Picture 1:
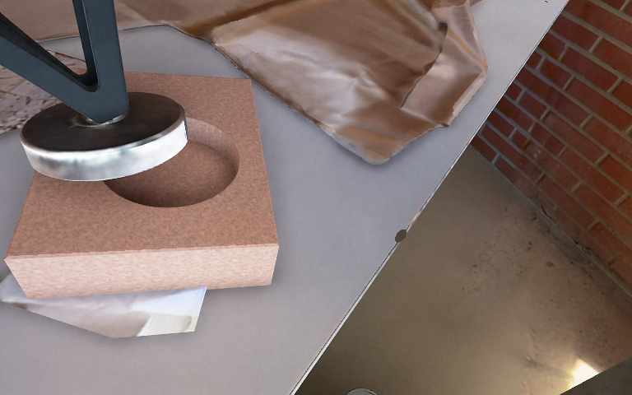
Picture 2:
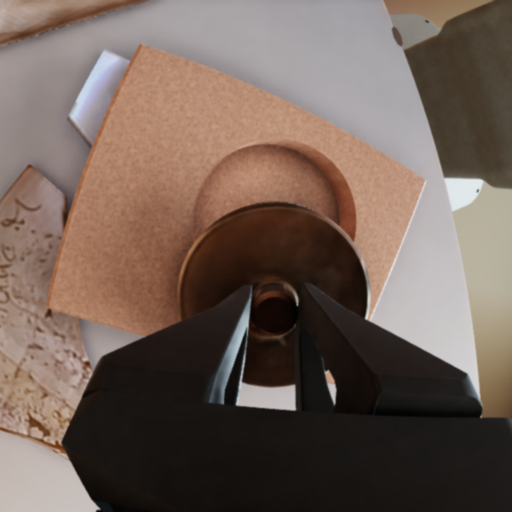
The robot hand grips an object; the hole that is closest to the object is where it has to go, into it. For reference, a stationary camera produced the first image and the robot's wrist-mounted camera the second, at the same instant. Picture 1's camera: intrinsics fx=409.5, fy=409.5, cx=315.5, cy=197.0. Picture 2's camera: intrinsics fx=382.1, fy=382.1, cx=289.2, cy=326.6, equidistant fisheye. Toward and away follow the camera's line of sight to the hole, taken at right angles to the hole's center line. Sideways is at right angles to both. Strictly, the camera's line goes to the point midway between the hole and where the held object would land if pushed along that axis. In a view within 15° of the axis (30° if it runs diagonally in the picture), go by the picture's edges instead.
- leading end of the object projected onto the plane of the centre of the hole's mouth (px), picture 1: (117, 162)
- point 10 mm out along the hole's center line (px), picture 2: (287, 226)

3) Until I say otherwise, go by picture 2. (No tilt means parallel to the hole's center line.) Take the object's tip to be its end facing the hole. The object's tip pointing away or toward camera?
away

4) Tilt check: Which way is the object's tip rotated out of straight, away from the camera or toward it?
The tip is rotated 14° away from the camera.
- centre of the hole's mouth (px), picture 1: (171, 157)
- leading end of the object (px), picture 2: (273, 292)
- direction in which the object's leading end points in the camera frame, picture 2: [-0.05, -0.35, 0.93]
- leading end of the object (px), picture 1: (114, 144)
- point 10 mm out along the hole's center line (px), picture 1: (170, 142)
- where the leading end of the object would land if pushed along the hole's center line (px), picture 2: (266, 285)

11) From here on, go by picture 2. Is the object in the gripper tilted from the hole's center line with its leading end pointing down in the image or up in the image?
up
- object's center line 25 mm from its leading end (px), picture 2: (274, 312)
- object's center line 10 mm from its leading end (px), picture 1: (108, 125)

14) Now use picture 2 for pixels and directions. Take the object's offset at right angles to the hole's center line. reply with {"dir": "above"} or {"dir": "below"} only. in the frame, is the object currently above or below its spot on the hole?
{"dir": "below"}

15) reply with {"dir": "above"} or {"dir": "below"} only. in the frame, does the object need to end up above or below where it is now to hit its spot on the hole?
{"dir": "above"}
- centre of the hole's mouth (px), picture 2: (279, 224)
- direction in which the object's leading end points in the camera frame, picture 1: [-0.02, 0.83, 0.56]
